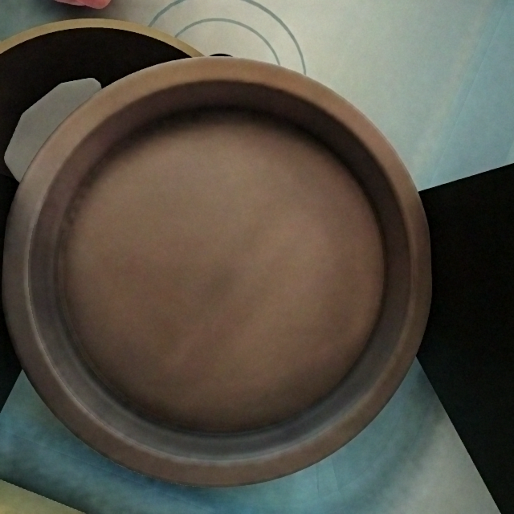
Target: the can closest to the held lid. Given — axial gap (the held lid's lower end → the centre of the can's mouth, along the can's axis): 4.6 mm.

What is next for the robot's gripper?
Swing the held lid's rear end 2.0° toward the top of the picture, pivoting on its leading end. Shift the held lid 22.9 mm to the left and 15.6 mm toward the top of the picture. Then slide it straight in.
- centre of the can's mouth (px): (103,184)
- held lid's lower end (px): (230,269)
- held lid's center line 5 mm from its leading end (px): (232,270)
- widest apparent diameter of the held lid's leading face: 332 px
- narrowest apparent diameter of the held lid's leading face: 328 px
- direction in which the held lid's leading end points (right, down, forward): [-0.14, 0.01, 0.99]
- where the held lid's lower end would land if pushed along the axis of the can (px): (229,270)
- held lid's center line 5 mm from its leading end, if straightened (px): (231,269)
